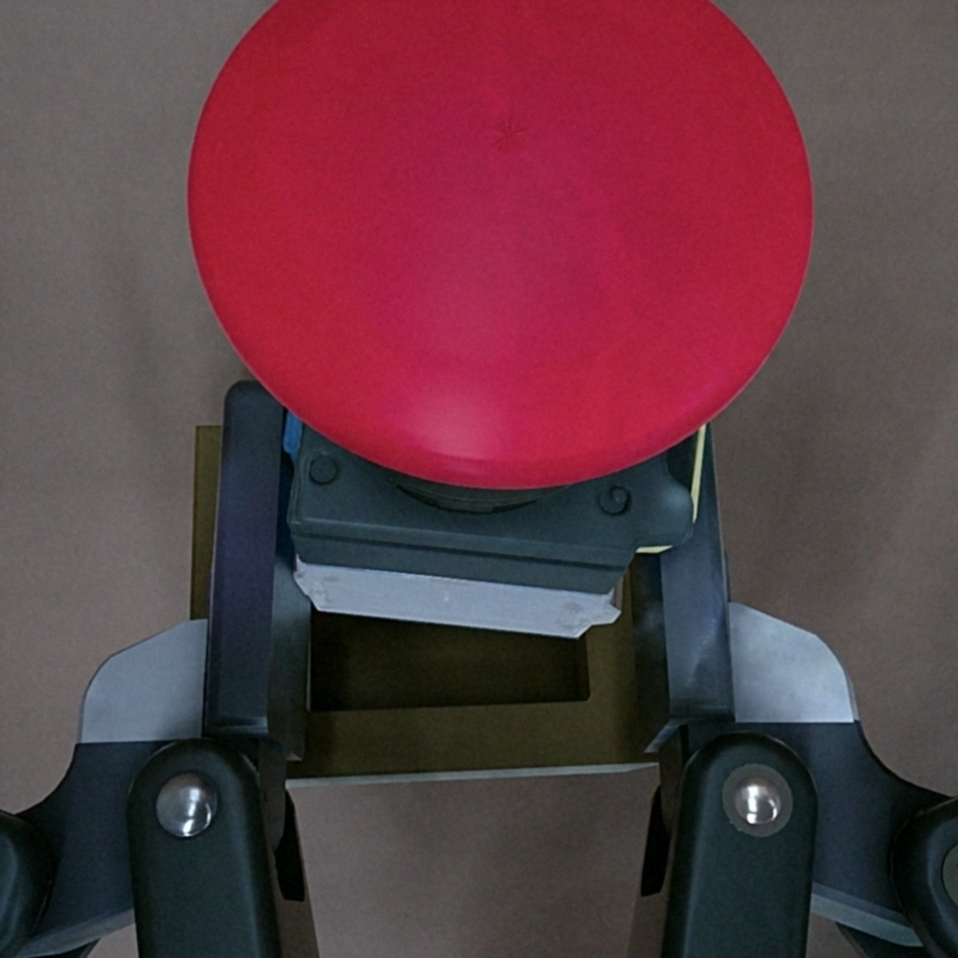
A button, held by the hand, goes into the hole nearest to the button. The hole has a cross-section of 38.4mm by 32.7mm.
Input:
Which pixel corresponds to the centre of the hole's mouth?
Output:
[445, 586]

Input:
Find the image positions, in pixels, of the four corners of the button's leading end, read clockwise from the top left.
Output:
[348, 403], [590, 429], [576, 641], [318, 614]

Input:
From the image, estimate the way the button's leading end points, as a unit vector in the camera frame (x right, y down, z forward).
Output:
[-0.05, 0.31, 0.95]

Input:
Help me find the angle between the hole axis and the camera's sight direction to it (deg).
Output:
12 deg

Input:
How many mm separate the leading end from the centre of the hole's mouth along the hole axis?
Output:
Hard to tell from nearly end-on: roughly 1 to 18 mm. A side view would help.

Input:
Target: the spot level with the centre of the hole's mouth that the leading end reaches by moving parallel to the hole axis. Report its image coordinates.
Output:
[451, 546]

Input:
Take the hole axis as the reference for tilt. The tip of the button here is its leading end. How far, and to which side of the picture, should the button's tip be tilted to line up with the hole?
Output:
2° to the left

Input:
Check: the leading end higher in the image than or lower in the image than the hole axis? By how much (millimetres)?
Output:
Higher, 5.8 mm

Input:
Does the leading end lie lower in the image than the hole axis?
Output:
No

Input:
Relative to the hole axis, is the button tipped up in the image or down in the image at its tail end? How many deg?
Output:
Up, 1 deg

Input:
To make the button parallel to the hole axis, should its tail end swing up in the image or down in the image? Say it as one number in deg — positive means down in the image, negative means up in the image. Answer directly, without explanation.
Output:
1

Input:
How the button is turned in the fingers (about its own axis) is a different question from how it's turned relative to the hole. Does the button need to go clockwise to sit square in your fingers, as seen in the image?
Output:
No

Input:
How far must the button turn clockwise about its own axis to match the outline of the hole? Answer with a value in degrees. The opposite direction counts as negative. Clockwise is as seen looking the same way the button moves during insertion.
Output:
-8

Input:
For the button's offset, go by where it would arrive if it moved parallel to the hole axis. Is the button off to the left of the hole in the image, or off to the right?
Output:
It's off to the right.

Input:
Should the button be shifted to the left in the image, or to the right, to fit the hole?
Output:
It should be shifted to the left.
